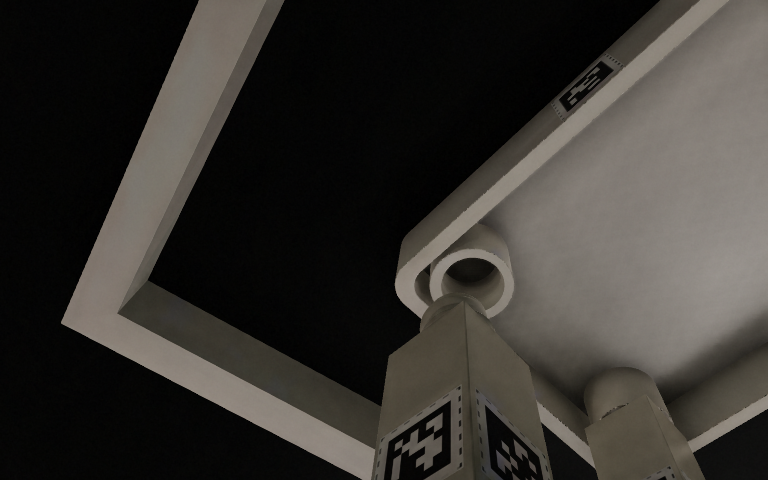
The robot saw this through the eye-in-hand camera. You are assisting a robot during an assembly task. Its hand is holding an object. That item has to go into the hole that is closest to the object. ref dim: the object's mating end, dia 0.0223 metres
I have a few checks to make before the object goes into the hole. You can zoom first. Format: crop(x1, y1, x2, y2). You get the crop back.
crop(230, 140, 570, 480)
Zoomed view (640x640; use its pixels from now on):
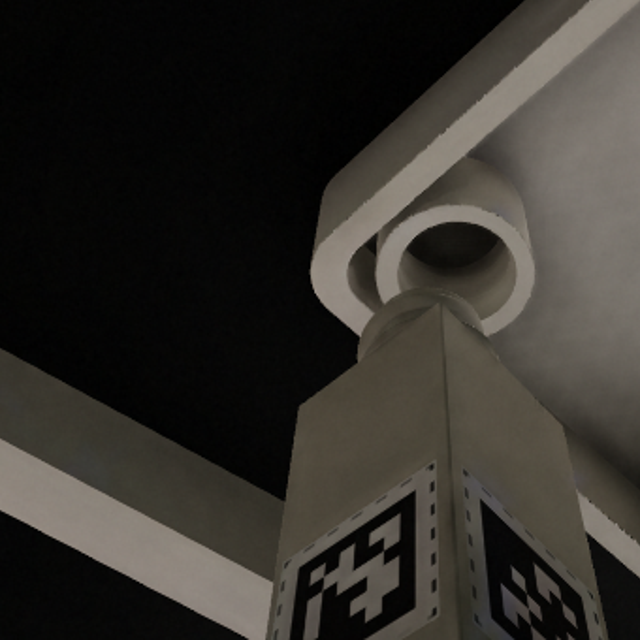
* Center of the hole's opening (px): [456, 274]
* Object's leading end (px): [426, 333]
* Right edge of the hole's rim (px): [516, 273]
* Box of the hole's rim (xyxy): [398, 222, 515, 324]
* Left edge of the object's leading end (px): [370, 335]
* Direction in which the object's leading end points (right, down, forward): [0.09, -0.40, 0.91]
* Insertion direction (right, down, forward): [0.10, -0.42, 0.90]
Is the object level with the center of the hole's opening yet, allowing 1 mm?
No
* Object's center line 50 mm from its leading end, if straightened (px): [429, 523]
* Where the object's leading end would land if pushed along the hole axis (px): [425, 248]
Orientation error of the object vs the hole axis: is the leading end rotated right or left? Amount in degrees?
Left, 1°
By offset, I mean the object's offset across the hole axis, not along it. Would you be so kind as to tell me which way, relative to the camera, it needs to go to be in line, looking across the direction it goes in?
Away from the camera
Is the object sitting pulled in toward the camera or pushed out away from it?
Pulled in toward the camera, 6.4 mm.
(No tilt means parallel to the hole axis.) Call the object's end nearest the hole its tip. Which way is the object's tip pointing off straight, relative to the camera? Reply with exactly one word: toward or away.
away
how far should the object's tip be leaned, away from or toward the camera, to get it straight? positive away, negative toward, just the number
-2°
